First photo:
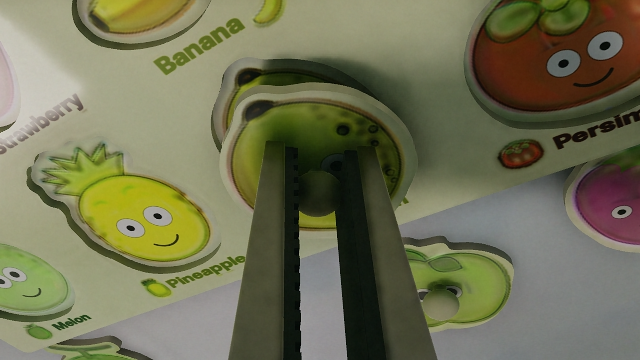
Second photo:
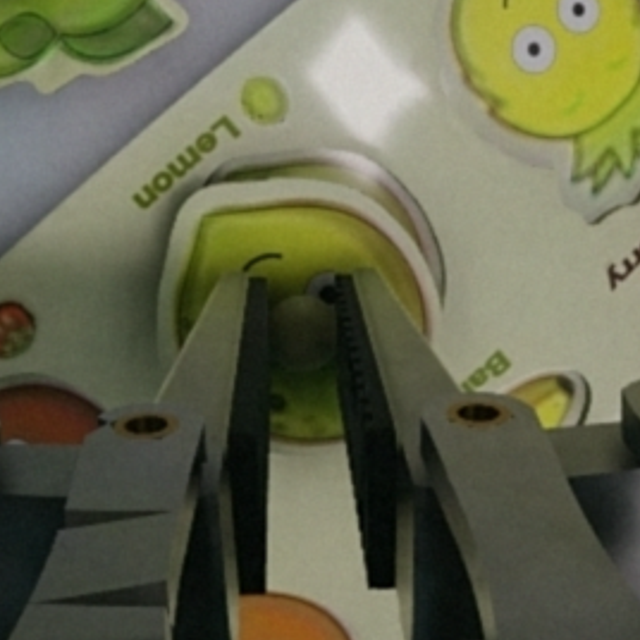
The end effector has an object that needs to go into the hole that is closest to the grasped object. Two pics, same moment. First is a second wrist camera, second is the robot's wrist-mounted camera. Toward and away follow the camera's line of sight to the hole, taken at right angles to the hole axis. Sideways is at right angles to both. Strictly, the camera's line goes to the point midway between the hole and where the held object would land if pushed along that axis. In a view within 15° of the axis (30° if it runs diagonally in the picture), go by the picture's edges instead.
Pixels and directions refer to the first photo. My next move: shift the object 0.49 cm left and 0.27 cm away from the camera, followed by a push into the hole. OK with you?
No. Swing the object's rear end 6 deg left, pivoting on its leading end. Then make that move, and slide it straight in.
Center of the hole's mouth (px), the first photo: (302, 139)
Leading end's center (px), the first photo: (317, 165)
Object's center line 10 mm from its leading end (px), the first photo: (318, 192)
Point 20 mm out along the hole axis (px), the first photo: (293, 190)
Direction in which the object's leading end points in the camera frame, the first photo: [-0.03, -0.69, 0.73]
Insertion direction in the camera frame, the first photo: [0.08, -0.69, 0.71]
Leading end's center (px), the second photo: (300, 318)
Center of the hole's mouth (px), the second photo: (317, 287)
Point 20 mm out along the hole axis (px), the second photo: (334, 313)
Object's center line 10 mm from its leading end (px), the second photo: (301, 335)
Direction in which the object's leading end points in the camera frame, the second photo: [-0.08, -0.11, 0.99]
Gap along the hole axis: 1.25 cm
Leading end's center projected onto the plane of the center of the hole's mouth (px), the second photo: (291, 302)
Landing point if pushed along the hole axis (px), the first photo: (320, 134)
